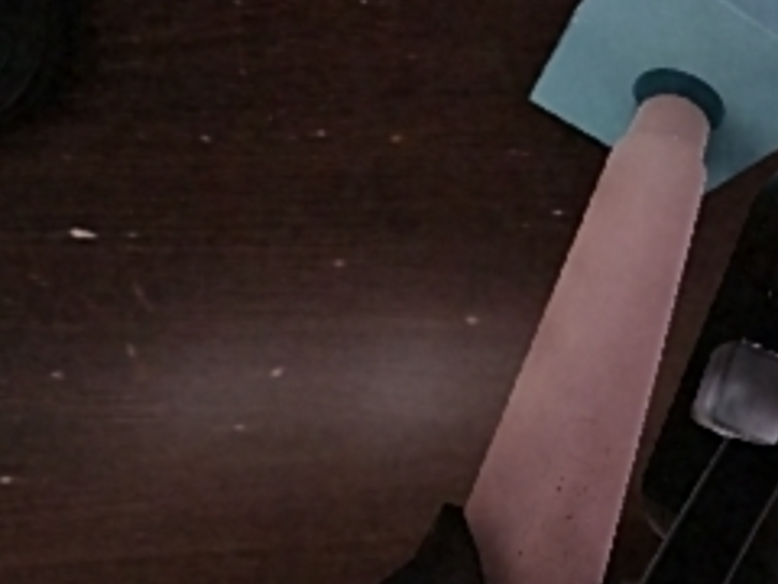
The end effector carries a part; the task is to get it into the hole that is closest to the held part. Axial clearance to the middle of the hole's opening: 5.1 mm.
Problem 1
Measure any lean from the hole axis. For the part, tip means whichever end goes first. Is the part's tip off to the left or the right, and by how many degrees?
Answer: The left, 3°
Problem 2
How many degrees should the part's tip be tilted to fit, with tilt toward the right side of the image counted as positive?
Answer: 3°
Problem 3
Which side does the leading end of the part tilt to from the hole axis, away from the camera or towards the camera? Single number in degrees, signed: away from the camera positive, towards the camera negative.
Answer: +10
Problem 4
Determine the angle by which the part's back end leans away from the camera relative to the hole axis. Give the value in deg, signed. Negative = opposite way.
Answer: -10
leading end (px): [673, 121]
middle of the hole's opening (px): [678, 103]
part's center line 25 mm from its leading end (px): [654, 177]
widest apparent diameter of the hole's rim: 97 px
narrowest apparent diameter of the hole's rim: 59 px
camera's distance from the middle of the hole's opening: 21.3 cm
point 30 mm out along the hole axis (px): [647, 177]
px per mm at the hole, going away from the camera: 1.8
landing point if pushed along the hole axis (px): [677, 109]
